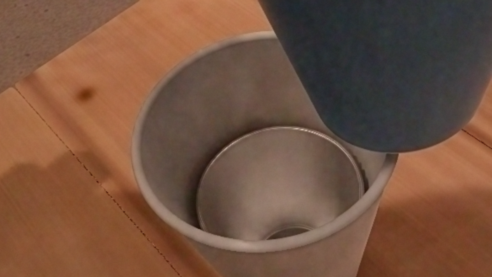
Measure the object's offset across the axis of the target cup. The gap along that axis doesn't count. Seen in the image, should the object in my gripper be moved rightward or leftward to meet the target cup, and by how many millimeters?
Leftward, 45.3 mm
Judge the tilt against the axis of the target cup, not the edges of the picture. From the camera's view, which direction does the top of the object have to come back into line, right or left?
Right
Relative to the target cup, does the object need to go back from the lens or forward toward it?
Forward toward the lens, 2.0 mm.
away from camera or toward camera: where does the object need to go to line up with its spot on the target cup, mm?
toward camera, 2.0 mm
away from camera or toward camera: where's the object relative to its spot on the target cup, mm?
away from camera, 2.0 mm
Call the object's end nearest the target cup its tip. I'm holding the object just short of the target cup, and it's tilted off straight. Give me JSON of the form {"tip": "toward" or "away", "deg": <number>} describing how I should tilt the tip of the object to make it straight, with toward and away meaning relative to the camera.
{"tip": "away", "deg": 2.8}
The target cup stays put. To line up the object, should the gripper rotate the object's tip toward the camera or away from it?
Rotate the tip 2.8° away from the camera.
